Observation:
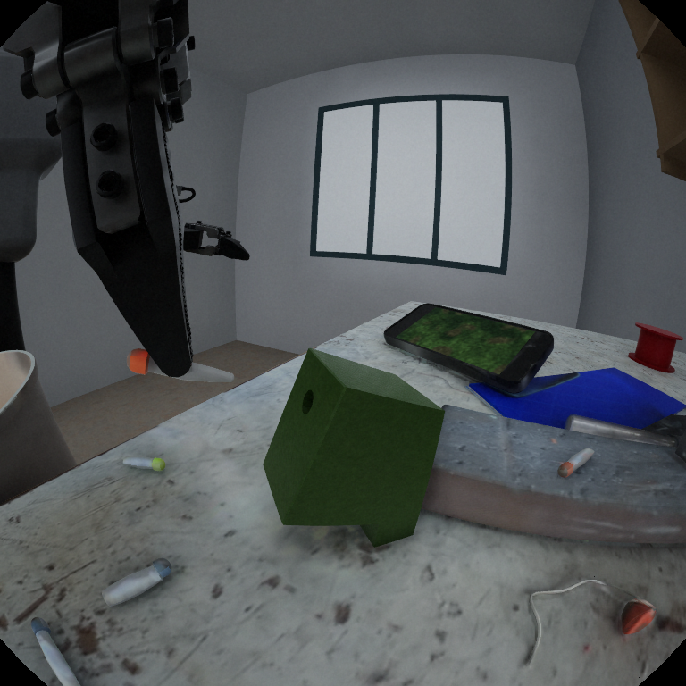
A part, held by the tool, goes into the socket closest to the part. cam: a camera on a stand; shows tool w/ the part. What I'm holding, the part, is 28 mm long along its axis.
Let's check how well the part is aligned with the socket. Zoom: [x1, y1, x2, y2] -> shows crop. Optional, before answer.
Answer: [90, 220, 390, 520]
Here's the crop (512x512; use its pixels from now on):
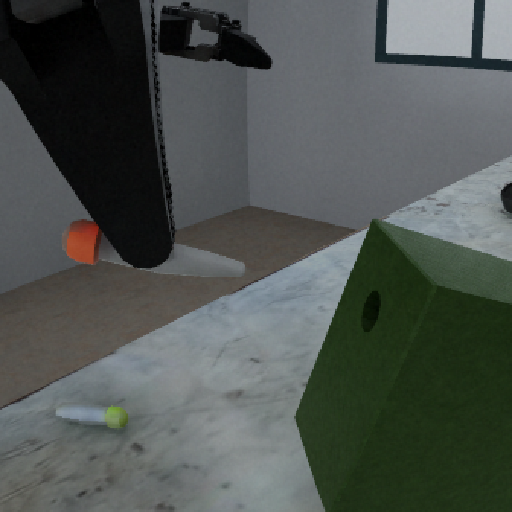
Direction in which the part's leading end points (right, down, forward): [0.87, 0.18, 0.47]
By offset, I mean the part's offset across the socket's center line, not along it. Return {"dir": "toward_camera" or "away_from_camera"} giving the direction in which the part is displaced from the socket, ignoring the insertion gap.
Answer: {"dir": "away_from_camera"}
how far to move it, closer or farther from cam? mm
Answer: closer, 2.9 mm
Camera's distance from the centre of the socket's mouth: 8.4 cm
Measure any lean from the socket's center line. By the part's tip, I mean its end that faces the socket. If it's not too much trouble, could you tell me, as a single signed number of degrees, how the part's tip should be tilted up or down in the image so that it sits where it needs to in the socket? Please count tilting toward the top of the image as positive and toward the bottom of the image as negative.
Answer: -6°
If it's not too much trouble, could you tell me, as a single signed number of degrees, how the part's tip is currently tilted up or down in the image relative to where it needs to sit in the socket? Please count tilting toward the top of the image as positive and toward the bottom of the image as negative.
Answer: +6°
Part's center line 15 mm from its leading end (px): (145, 253)
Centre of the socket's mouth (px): (370, 311)
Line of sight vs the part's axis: 81°
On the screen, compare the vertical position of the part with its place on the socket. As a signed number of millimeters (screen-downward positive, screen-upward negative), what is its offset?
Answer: -1.4 mm
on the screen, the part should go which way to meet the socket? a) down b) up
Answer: a
